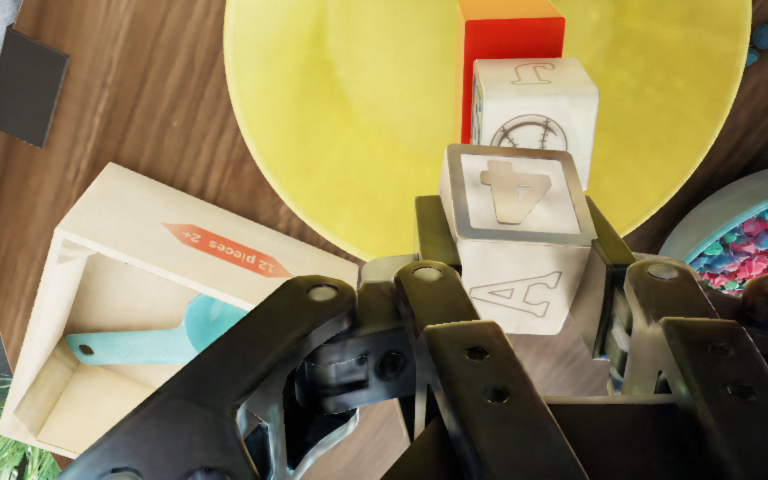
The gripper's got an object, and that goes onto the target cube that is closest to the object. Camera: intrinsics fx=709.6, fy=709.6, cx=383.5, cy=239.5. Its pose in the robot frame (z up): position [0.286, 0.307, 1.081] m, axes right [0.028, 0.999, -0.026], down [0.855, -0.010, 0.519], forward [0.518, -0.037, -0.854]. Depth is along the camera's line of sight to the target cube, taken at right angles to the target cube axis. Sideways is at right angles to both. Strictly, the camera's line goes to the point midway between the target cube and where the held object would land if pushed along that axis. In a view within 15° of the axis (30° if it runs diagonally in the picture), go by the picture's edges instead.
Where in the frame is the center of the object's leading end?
[495, 194]
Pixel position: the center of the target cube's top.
[537, 145]
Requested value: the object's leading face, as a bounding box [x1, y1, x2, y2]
[427, 141, 571, 241]
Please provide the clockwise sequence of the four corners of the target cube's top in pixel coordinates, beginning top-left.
[482, 93], [601, 91], [587, 193], [477, 194]
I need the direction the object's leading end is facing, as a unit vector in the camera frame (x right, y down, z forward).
[-0.02, -0.71, 0.70]
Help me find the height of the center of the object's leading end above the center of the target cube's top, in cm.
2.46 cm
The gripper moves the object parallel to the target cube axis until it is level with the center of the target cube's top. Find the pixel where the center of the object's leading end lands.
[485, 153]
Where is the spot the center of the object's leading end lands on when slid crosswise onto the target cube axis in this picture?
[553, 186]
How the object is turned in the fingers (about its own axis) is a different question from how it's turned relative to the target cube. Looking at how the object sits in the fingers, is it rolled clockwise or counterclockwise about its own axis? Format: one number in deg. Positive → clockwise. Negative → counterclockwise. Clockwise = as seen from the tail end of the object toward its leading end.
4.5
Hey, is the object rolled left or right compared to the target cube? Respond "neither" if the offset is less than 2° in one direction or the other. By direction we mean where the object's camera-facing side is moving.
Right
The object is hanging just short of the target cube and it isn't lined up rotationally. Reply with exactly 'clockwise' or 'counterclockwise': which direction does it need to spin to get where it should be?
counterclockwise
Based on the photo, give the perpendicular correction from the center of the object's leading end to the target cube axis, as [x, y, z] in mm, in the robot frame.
[-2.0, 13.7, 0.0]
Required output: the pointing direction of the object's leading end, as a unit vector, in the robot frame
[-0.25, -0.04, -0.97]
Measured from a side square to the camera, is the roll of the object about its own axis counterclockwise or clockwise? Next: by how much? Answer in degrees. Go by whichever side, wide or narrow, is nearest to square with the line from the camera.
Clockwise, 19.8°
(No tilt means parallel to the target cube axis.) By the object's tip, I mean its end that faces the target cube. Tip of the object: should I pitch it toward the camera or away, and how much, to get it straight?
Away, 14.4°
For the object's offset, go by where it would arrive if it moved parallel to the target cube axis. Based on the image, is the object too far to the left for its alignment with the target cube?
Yes
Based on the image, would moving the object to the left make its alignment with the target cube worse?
Yes
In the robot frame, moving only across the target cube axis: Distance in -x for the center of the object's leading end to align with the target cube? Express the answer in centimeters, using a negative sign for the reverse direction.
0.20
